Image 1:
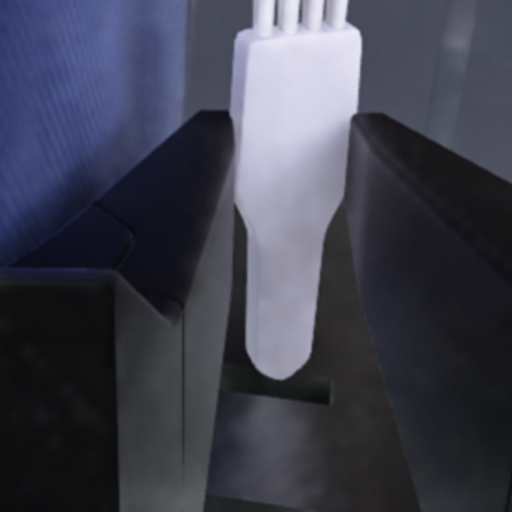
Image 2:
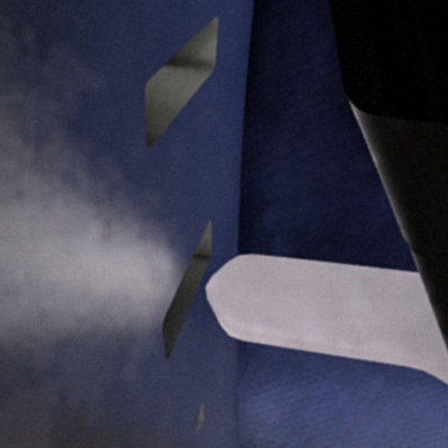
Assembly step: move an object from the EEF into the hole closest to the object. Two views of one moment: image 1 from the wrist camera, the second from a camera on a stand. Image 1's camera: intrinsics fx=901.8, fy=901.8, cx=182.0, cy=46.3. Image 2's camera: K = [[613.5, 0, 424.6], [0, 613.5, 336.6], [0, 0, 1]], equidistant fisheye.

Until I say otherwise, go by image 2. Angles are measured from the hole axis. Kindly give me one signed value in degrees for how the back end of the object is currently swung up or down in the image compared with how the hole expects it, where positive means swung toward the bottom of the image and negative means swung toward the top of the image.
-2°

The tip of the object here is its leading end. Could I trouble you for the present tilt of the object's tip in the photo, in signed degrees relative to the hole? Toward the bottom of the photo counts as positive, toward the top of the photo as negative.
+2°
